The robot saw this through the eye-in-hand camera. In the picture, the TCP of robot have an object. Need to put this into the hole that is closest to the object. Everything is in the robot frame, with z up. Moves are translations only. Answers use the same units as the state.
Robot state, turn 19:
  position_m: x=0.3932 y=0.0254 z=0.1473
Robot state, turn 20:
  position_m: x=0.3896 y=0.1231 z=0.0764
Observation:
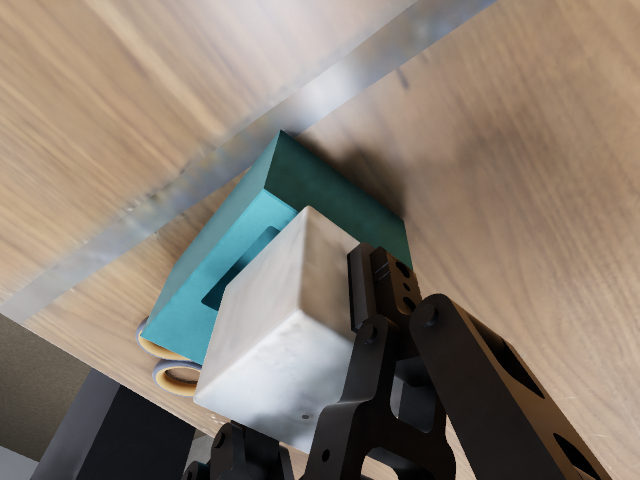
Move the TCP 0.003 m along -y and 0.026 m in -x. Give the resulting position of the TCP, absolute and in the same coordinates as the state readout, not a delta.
x=0.3636 y=0.1201 z=0.0764
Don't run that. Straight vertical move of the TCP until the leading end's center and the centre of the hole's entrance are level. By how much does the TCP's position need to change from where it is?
x=0.0000 y=0.0000 z=-0.0074
